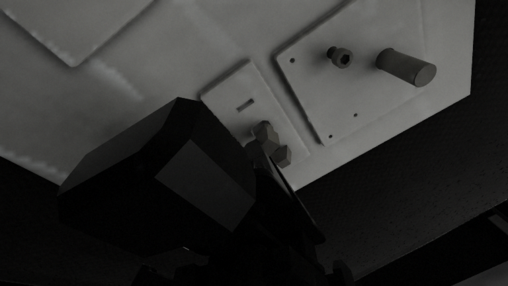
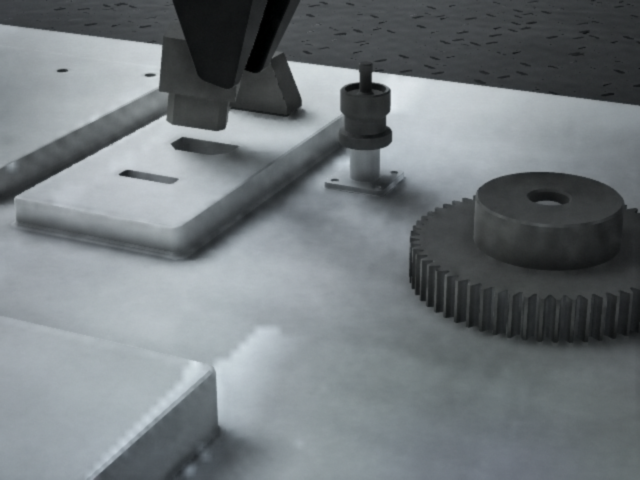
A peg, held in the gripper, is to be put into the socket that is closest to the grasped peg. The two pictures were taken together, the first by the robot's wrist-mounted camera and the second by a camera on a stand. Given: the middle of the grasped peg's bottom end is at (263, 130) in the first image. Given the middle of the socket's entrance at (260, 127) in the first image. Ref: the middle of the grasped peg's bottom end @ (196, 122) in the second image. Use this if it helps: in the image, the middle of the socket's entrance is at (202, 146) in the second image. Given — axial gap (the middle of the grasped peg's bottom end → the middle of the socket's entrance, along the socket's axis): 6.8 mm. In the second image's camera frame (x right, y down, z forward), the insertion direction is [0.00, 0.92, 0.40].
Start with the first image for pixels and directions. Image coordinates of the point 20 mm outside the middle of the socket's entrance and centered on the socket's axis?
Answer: (265, 140)

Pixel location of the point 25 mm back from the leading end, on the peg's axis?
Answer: (265, 149)

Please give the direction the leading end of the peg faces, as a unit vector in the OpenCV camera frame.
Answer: [-0.04, -0.65, 0.76]

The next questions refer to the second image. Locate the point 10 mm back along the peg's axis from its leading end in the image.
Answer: (199, 89)

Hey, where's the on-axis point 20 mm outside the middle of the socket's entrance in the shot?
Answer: (199, 77)

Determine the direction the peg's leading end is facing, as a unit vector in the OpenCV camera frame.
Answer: [-0.13, 0.87, 0.47]

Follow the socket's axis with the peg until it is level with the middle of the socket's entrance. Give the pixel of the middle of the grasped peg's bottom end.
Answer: (197, 145)

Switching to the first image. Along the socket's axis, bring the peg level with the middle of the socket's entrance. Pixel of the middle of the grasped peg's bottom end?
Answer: (262, 126)

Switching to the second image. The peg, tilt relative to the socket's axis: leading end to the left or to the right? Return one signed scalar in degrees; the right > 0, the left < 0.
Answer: -7.4

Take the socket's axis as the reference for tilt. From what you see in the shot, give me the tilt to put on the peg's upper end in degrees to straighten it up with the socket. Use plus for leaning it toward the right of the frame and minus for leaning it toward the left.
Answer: -7.4°

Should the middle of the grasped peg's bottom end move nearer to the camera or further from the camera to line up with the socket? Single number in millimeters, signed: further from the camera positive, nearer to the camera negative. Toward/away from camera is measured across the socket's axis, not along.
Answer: -1.3

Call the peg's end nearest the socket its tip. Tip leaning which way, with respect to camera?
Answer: Away from the camera.

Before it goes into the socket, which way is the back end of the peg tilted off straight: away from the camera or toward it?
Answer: The back end is tilted 5.6° toward the camera.

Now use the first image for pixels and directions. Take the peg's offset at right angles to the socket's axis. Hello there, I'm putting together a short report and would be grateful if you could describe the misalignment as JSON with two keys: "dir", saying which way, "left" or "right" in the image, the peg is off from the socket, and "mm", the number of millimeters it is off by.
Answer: {"dir": "right", "mm": 1.8}

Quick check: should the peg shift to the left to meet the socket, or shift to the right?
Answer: It should shift to the left.
